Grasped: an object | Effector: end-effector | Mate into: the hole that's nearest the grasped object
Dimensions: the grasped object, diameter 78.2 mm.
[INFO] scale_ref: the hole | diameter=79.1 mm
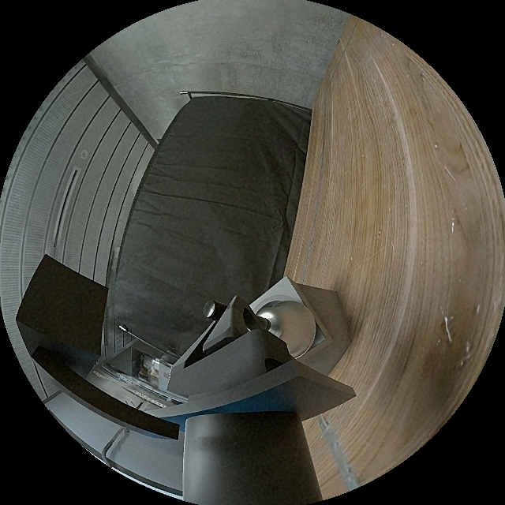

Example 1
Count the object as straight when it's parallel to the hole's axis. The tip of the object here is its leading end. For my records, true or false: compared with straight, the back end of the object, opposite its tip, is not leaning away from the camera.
True
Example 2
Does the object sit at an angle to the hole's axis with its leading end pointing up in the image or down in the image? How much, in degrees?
2 deg up
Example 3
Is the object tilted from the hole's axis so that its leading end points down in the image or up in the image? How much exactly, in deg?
2 deg up
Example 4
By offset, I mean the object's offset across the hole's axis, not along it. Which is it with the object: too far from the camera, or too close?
Too close to the camera, 24.3 mm.
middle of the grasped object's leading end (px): (285,330)
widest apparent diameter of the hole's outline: 57 px
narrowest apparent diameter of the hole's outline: 47 px
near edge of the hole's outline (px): (297,335)
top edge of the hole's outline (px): (282,300)
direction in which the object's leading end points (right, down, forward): [0.57, 0.45, 0.69]
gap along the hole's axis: 6.4 mm
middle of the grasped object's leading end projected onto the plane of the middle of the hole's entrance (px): (288,331)
